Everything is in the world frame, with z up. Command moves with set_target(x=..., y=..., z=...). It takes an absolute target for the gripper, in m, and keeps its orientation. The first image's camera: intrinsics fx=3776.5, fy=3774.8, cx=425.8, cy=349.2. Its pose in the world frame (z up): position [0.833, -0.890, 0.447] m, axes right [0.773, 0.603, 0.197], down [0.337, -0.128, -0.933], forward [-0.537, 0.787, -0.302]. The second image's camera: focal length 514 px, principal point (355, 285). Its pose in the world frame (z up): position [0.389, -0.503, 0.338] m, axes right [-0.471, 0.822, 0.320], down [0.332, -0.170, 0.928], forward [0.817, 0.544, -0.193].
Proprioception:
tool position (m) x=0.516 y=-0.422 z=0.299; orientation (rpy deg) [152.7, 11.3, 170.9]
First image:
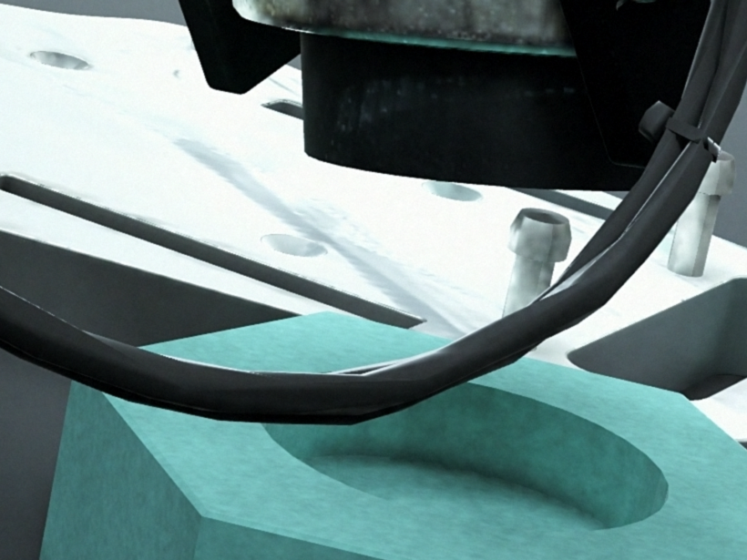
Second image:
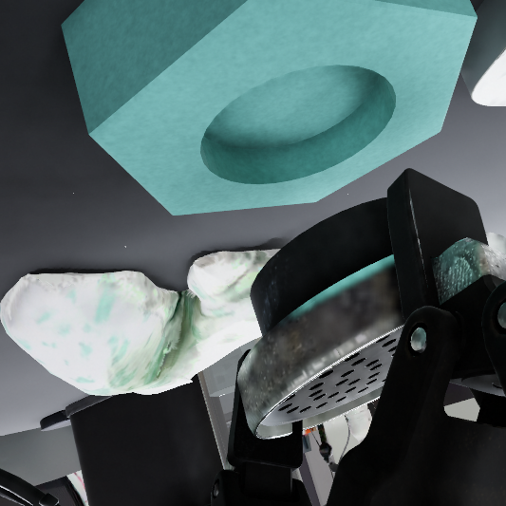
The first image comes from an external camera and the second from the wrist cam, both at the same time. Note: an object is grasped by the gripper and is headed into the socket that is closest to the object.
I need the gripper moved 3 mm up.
set_target(x=0.516, y=-0.422, z=0.302)
